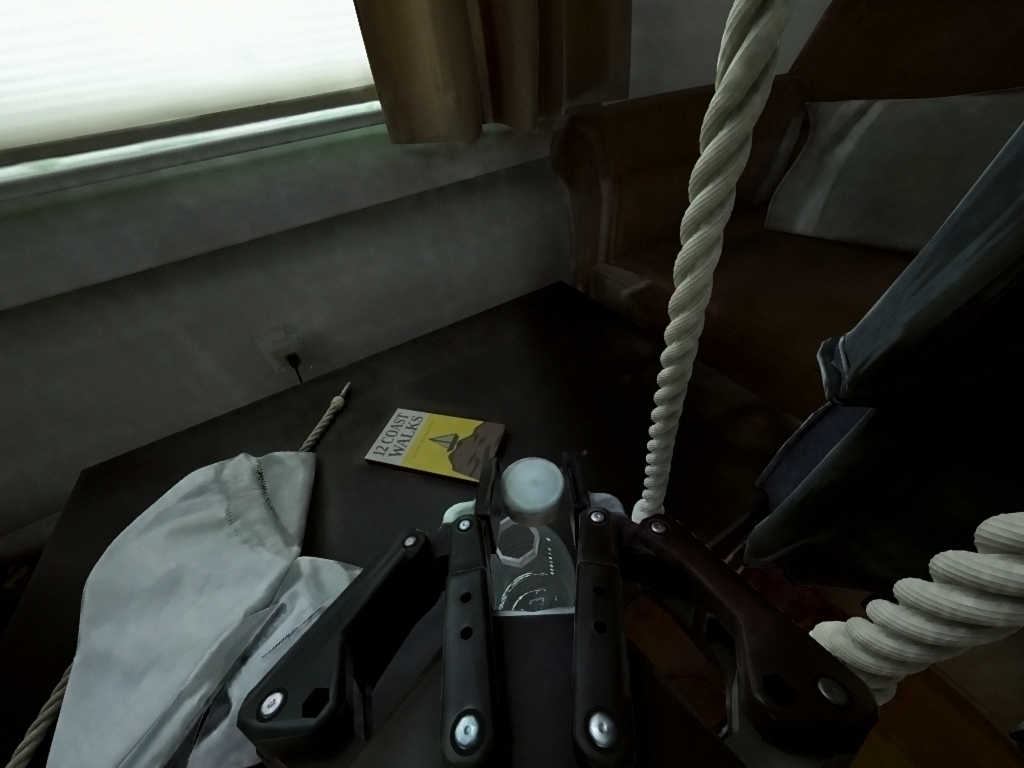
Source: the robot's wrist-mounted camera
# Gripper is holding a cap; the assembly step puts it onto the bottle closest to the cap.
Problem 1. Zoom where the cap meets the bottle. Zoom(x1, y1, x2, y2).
zoom(450, 430, 620, 600)
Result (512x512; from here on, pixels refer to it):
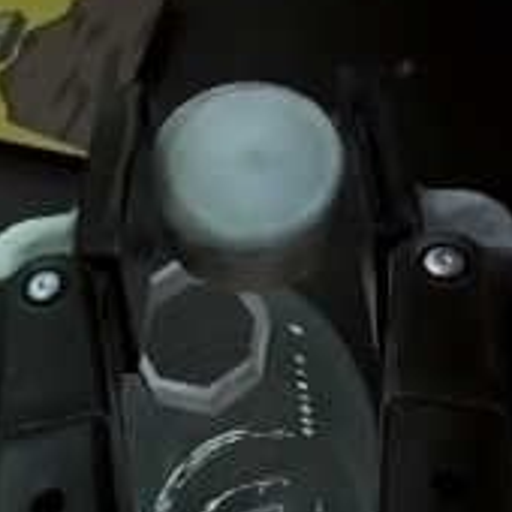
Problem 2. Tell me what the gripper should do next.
Swing the cap's rear end 4° toward the viewer, pivoting on its bottom. Move the cap 12.7 mm to the left and 4.0 mm toward the viewer. Then push it straight on.
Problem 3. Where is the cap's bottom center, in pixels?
(251, 202)
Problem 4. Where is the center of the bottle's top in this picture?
(195, 322)
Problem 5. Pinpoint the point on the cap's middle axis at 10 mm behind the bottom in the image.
(245, 165)
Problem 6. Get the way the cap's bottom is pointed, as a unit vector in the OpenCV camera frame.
[0.13, 0.77, 0.63]
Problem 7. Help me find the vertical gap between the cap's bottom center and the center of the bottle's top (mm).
28.2
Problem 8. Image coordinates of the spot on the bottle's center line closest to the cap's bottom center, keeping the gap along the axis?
(175, 245)
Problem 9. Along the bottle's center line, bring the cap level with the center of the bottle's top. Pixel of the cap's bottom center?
(263, 282)
